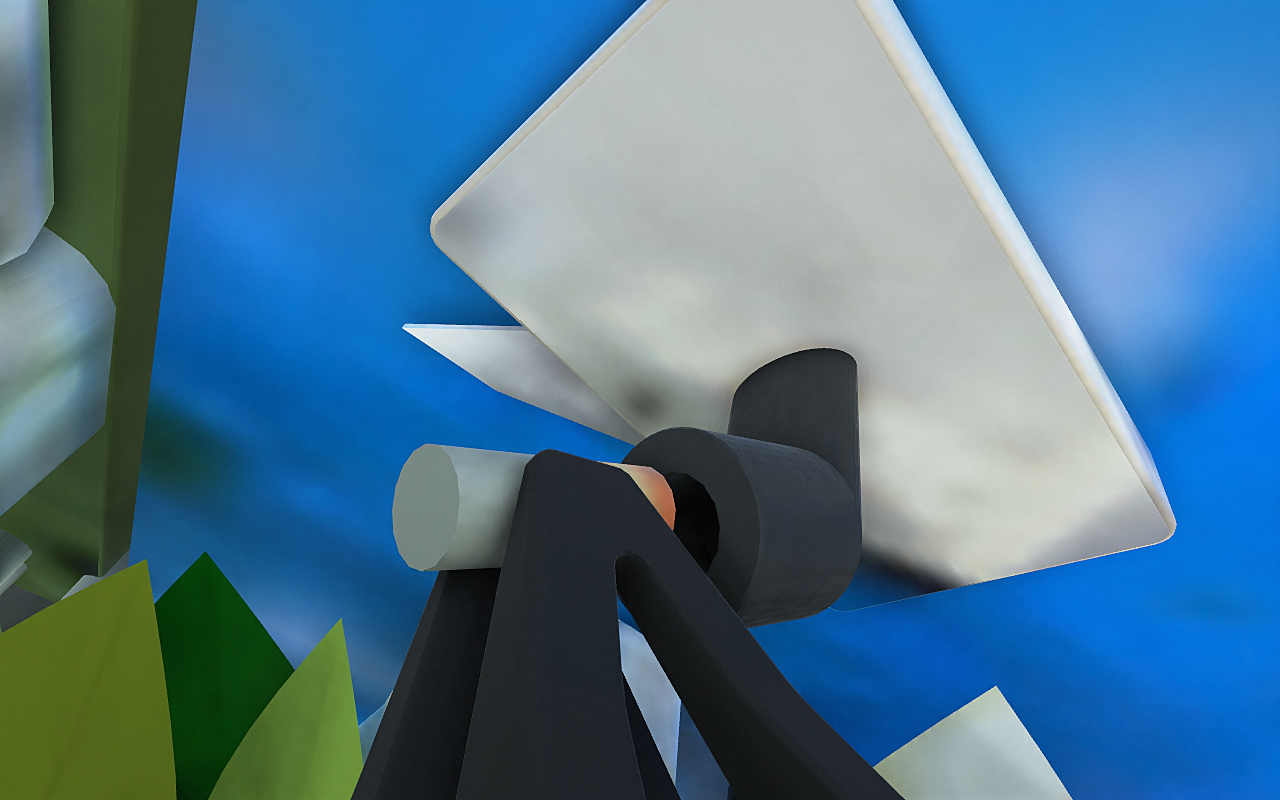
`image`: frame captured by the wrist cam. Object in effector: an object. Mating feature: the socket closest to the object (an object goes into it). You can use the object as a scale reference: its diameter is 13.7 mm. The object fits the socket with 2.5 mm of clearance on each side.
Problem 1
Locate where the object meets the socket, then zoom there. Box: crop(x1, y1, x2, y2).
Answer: crop(400, 270, 930, 800)
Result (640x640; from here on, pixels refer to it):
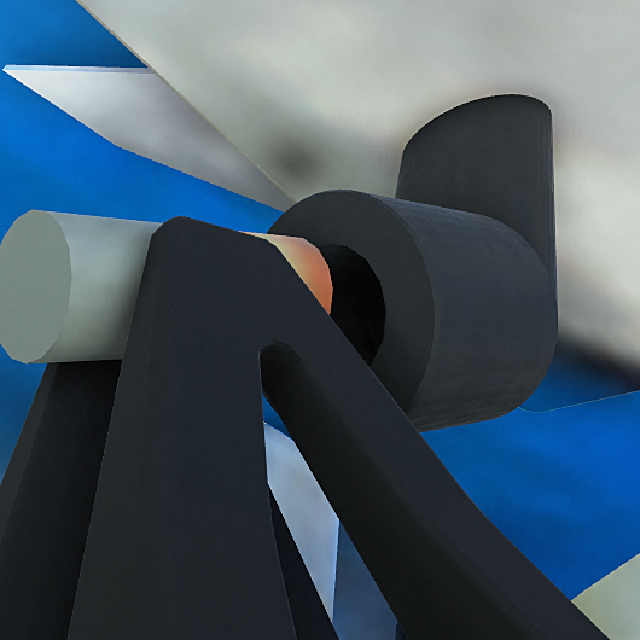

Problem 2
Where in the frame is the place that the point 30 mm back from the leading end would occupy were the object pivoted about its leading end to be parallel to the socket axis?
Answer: [80, 284]

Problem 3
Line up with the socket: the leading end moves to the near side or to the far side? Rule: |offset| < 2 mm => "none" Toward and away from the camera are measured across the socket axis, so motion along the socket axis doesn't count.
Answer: Far side

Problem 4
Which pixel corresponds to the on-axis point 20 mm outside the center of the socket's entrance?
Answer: [221, 312]

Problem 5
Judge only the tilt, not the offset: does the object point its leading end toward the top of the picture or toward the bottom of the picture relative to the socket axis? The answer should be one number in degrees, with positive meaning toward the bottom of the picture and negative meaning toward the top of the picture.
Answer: 0

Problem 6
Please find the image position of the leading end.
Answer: [288, 292]

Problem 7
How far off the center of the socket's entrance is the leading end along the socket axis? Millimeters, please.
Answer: 12.1 mm

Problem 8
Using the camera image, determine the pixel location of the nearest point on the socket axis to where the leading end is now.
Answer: [267, 312]

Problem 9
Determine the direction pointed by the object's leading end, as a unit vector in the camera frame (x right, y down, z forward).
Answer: [0.67, 0.14, 0.73]

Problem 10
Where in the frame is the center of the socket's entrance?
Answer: [328, 313]

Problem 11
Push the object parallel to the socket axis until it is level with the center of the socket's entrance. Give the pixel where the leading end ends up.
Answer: [349, 294]

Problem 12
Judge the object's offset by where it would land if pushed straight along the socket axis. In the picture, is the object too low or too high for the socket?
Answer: It's too high in the picture.

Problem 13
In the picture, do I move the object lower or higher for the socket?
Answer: Move it lower in the picture.

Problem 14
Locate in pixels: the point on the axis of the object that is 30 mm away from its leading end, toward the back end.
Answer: [80, 286]
